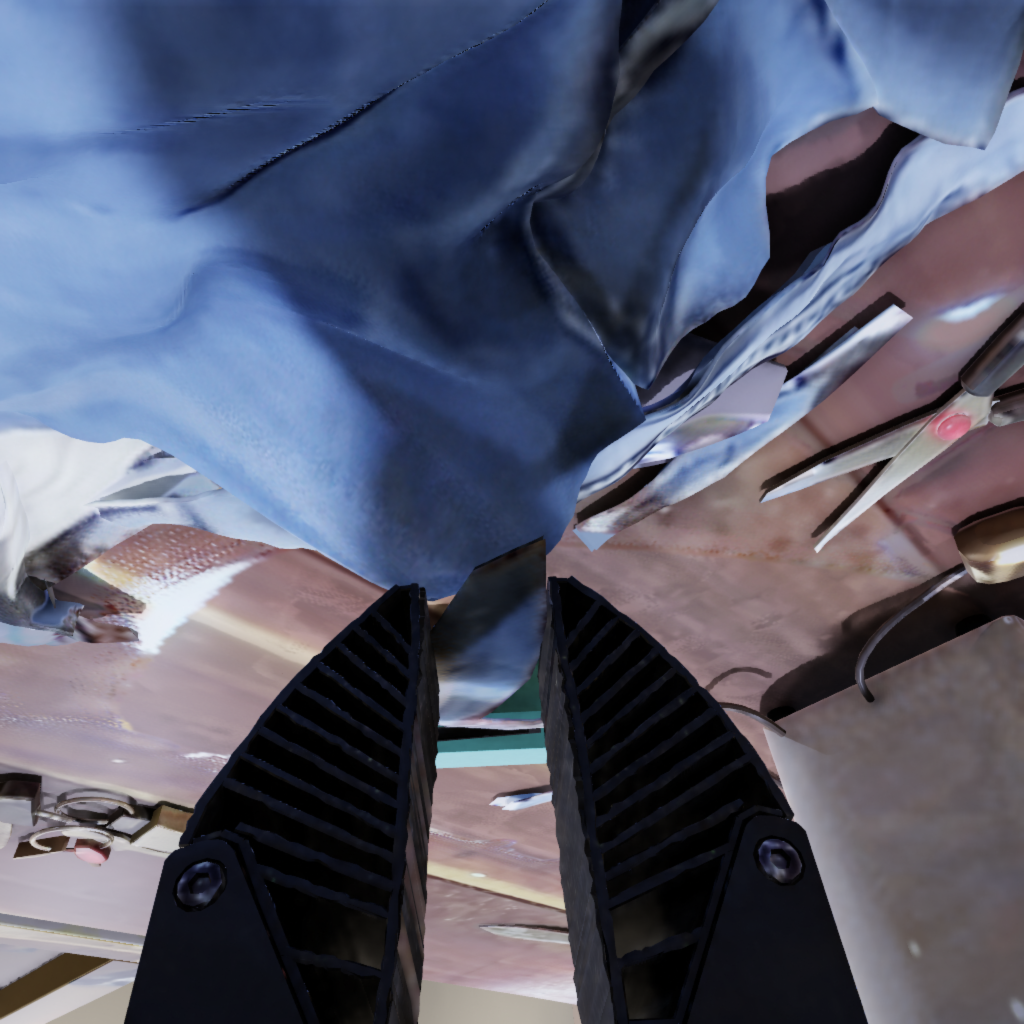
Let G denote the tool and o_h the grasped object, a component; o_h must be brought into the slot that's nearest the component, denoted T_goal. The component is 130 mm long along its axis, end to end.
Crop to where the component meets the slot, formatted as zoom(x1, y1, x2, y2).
zoom(320, 480, 670, 830)
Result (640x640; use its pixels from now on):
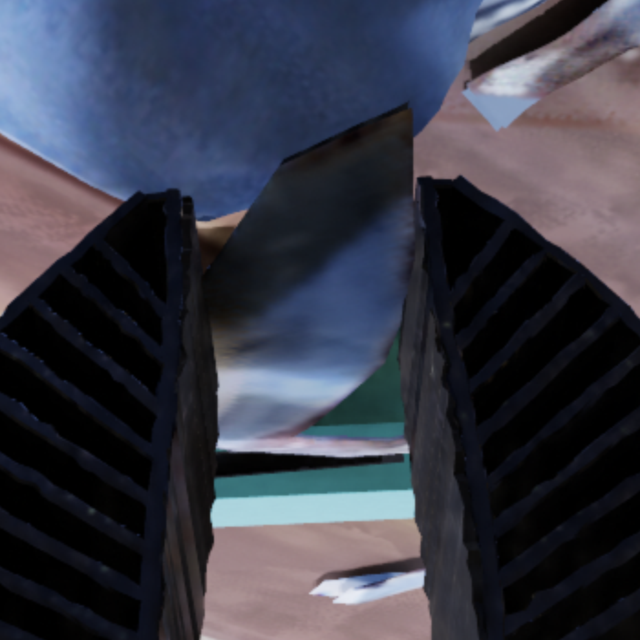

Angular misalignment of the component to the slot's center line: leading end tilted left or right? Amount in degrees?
left, 1°

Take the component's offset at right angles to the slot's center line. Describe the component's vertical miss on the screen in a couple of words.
Too far down

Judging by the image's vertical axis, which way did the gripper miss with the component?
Down

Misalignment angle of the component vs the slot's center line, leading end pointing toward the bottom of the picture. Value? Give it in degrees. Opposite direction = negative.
-1
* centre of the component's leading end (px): (362, 452)
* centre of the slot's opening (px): (268, 460)
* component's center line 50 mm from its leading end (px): (363, 380)
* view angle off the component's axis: 10°
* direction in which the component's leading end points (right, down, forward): [0.01, 0.44, 0.90]
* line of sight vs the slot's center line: 12°
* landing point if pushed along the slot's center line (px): (366, 493)
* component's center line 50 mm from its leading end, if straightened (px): (355, 370)
